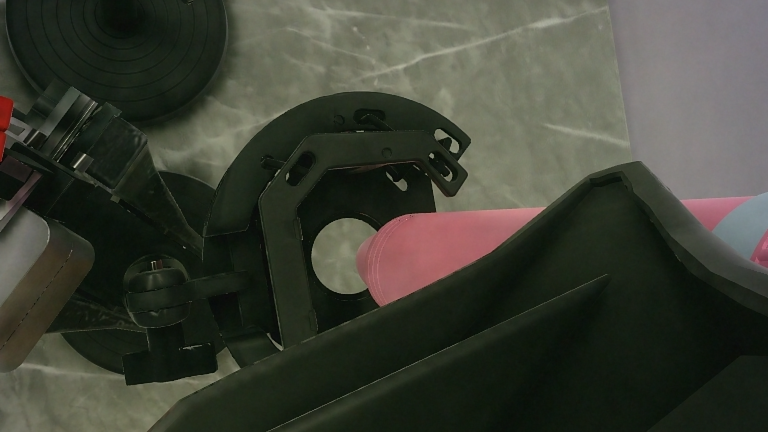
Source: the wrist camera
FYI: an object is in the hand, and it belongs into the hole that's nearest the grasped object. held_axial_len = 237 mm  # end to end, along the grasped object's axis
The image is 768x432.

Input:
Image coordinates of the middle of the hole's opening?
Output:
(350, 256)
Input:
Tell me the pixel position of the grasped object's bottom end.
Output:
(376, 260)
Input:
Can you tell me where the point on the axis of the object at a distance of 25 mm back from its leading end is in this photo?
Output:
(401, 264)
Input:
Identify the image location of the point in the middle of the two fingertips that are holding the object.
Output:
(725, 264)
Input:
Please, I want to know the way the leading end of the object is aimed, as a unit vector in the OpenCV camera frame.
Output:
[-0.32, 0.00, 0.95]
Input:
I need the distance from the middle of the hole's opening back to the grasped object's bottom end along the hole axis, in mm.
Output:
9
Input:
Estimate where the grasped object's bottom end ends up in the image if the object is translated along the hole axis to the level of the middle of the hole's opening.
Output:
(369, 259)
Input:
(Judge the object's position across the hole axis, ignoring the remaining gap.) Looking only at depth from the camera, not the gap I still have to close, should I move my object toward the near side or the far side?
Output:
Toward the near side.
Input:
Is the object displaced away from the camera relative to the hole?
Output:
Yes
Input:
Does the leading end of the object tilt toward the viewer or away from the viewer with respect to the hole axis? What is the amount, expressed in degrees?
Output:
1° toward
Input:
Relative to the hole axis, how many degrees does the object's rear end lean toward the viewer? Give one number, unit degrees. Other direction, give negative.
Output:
-1
